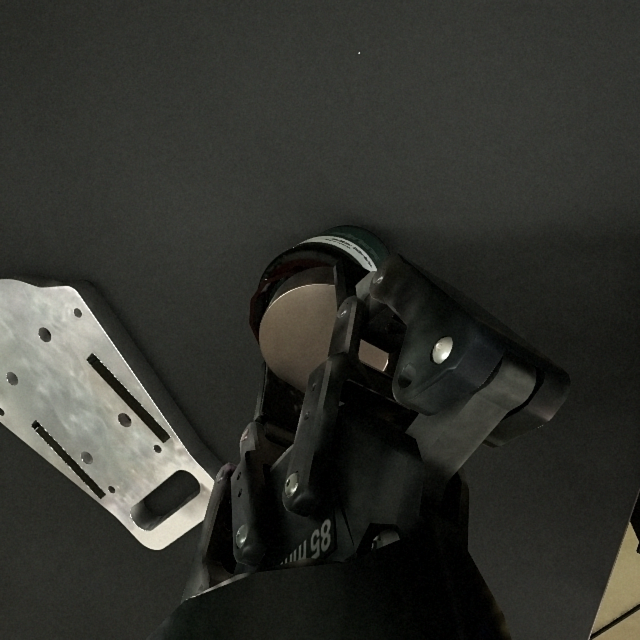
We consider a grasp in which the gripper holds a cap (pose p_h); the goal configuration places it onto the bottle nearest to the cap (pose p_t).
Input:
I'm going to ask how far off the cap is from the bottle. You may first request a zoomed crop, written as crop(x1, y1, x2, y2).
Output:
crop(180, 110, 530, 460)
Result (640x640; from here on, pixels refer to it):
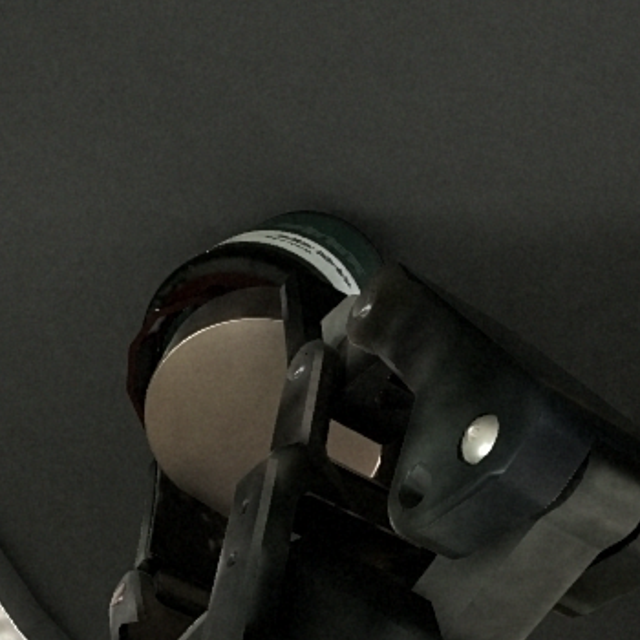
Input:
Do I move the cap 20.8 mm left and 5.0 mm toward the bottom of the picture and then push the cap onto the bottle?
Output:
Not yet. Tilt the cap's rear end 9° left and 9° toward the top of the picture, pivoting on its leading end. Then make that move, and slide it straight on.
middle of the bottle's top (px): (209, 386)
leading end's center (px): (272, 391)
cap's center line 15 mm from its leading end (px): (264, 422)
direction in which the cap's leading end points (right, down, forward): [0.14, -0.46, 0.88]
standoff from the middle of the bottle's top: 12.3 mm
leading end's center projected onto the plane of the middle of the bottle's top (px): (285, 375)
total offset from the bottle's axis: 21.4 mm
